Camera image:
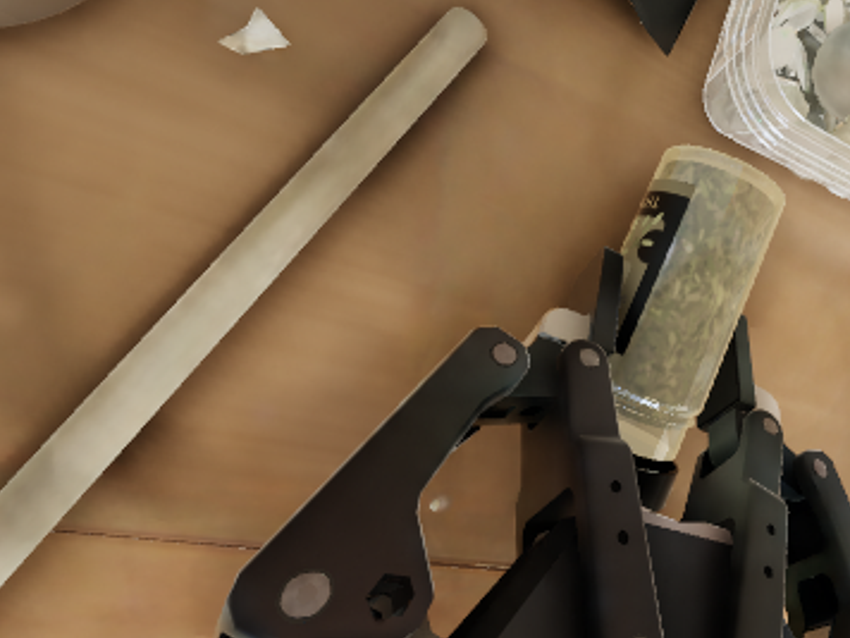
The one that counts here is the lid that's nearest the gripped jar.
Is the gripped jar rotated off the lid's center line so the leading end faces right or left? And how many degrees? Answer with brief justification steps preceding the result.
Leading end at (617, 431)
50 mm back along its center line: (682, 279)
If it were straight, that would be at (679, 278)
The difference has a component of 2.5 px right
At about 3.19 px/mm, that's 2.5 / 3.19 = 0.8 mm
Its tail end leans asin(0.8 / 50) = 1° that way, so its leading end points left
Answer: 1° left
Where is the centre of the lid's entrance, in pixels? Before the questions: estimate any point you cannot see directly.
(611, 441)
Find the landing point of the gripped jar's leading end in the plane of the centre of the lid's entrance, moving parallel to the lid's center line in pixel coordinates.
(612, 444)
